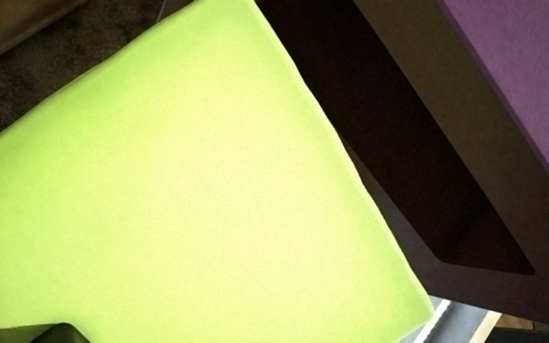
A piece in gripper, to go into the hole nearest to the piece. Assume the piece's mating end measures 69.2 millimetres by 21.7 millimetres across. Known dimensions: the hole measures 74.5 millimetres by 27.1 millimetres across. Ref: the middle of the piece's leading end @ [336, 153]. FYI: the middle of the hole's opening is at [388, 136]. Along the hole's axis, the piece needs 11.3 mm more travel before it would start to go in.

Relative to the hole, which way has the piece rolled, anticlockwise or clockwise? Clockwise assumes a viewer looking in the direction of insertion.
Clockwise
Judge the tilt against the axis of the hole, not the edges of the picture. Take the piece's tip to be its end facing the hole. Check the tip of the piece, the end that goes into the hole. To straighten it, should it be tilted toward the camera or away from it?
Away from it
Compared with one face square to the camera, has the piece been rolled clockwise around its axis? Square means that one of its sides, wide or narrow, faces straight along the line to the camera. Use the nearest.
Yes
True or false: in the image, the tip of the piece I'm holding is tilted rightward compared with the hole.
True
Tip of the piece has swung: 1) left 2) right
2
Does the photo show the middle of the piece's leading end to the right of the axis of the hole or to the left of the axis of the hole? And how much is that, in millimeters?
Left, 5 mm
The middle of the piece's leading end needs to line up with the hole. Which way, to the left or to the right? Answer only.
Right
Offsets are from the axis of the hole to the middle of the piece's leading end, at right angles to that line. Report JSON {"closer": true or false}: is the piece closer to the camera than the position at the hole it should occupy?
{"closer": true}
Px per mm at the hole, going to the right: 5.1
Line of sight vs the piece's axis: 79°
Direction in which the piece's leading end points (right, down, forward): [0.83, -0.56, 0.05]
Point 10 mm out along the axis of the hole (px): [357, 169]
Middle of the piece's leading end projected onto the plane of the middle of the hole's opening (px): [371, 116]
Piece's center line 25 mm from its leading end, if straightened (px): [242, 248]
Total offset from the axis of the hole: 5 mm
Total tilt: 20°
